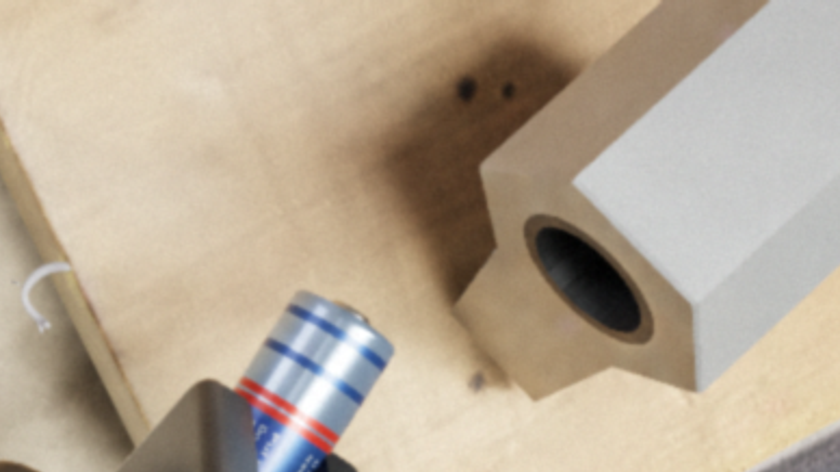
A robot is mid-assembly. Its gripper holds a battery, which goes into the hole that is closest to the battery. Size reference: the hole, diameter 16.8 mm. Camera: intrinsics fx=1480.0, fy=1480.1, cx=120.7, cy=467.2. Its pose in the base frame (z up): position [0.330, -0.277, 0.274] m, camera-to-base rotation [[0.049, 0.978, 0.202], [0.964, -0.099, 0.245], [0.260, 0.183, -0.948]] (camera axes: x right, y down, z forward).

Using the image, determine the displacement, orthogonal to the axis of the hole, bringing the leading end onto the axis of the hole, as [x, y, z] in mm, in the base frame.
[13.4, 10.0, 1.8]

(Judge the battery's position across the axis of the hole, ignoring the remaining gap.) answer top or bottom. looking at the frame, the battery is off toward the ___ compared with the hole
top

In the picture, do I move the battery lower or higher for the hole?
Move it lower in the picture.

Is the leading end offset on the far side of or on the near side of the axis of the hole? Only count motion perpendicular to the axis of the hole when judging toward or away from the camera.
near side

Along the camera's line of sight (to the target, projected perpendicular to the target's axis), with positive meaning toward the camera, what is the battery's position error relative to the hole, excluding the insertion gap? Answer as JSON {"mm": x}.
{"mm": 5}

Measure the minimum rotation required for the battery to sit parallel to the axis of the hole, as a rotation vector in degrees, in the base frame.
[-1, -1, -17]

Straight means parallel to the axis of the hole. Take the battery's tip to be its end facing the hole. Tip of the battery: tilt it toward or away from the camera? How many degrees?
Away, 8°

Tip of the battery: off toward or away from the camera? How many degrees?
Toward, 8°

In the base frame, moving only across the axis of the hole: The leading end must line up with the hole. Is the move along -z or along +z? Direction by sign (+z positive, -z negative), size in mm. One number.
+2

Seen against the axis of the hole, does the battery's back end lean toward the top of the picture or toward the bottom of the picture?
down

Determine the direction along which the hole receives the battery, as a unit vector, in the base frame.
[-0.60, 0.80, 0.00]
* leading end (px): (352, 310)
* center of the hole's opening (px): (587, 280)
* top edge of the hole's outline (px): (539, 230)
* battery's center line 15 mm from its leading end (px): (283, 417)
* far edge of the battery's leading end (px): (347, 315)
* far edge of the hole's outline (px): (565, 295)
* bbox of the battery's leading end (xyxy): [303, 279, 401, 340]
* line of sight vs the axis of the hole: 68°
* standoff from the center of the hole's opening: 25 mm
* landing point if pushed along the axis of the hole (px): (505, 172)
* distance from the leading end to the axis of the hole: 17 mm
